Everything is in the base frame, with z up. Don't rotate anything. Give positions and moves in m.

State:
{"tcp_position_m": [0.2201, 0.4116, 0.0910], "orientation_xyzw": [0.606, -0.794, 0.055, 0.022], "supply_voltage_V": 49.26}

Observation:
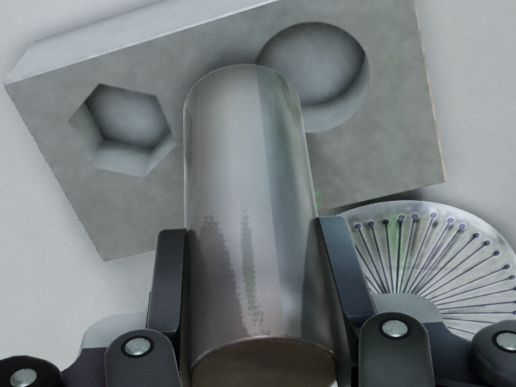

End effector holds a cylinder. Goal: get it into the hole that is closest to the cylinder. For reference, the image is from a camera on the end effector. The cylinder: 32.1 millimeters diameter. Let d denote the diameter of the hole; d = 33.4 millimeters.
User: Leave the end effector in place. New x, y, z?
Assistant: [0.2201, 0.4116, 0.0910]
